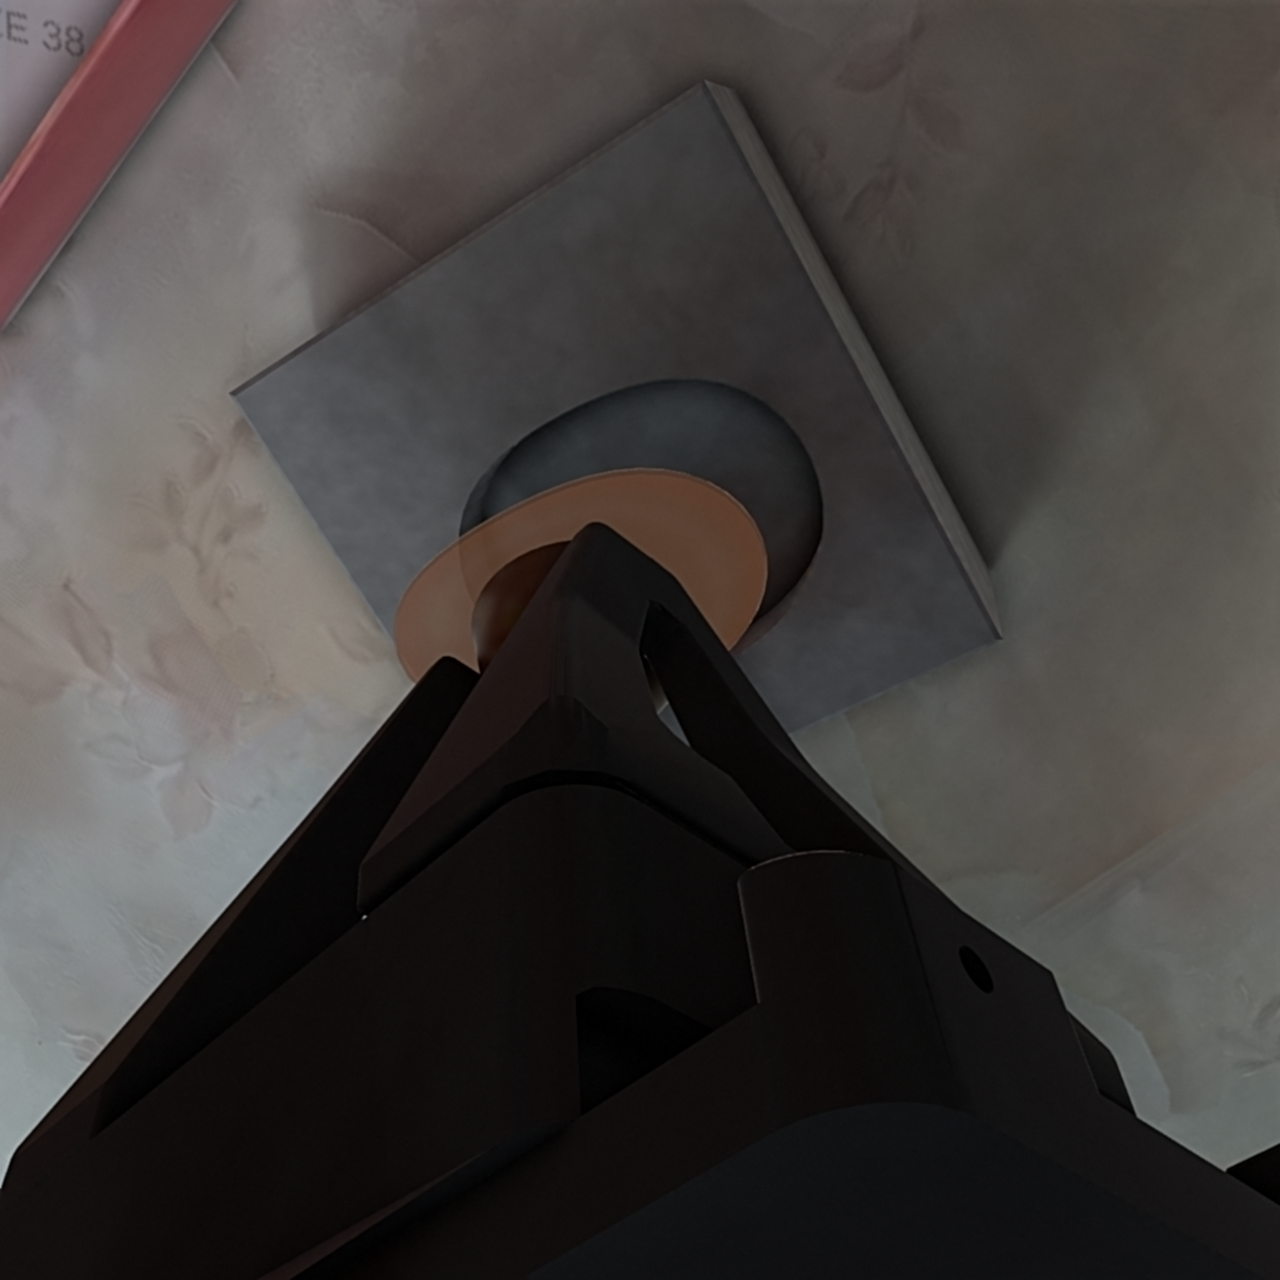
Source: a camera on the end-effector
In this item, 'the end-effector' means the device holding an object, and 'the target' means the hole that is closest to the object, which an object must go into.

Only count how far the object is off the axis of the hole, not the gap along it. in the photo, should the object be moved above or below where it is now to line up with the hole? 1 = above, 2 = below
1

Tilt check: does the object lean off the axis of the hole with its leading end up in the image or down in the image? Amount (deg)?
Up, 22°
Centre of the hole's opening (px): (635, 537)
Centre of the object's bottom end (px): (580, 605)
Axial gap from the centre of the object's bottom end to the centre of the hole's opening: 9.8 mm
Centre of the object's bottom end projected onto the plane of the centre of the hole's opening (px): (596, 582)
